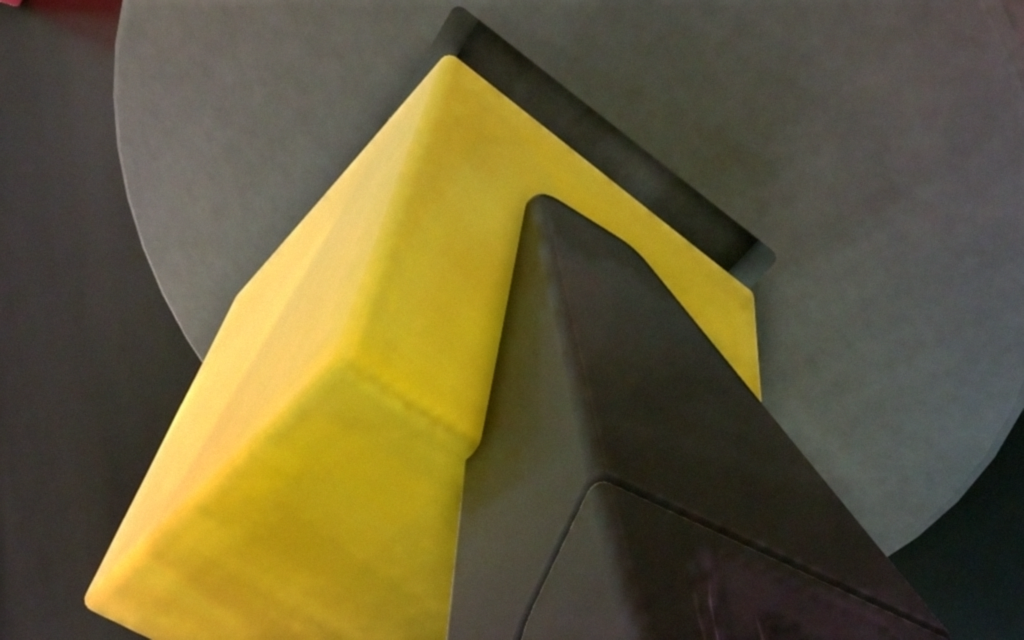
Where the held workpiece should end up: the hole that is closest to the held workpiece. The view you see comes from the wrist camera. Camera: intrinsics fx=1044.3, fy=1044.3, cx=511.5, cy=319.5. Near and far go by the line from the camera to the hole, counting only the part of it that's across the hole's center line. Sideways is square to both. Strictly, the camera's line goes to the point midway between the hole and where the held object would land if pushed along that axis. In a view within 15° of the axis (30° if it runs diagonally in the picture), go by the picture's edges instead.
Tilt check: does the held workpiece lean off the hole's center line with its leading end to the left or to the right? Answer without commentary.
Left
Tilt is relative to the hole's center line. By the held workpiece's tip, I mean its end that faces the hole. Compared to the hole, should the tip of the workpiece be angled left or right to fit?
Right.
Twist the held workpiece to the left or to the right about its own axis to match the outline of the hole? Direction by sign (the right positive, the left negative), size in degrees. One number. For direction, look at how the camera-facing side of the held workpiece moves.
-9
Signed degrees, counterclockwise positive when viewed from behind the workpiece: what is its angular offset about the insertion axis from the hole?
-9
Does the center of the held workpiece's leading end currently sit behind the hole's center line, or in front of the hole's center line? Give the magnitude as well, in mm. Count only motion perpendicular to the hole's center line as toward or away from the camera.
In front, 2 mm
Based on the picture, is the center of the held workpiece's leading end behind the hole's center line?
No
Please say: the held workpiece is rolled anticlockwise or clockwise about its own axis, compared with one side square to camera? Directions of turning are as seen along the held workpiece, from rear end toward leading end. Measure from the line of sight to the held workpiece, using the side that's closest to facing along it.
Clockwise
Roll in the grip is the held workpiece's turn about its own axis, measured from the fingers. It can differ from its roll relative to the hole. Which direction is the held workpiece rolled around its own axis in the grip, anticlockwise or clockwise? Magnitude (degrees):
Anticlockwise, 1 degree
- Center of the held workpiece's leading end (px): [486, 291]
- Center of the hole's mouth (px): [516, 264]
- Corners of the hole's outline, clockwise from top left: [455, 1], [782, 257], [564, 472], [301, 270]
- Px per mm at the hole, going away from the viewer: 8.1
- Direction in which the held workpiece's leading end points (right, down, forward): [0.12, -0.66, 0.74]
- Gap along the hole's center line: 9 mm
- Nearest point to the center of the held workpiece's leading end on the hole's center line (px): [482, 309]
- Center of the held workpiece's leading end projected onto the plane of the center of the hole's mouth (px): [520, 247]
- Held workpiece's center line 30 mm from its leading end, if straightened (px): [322, 501]
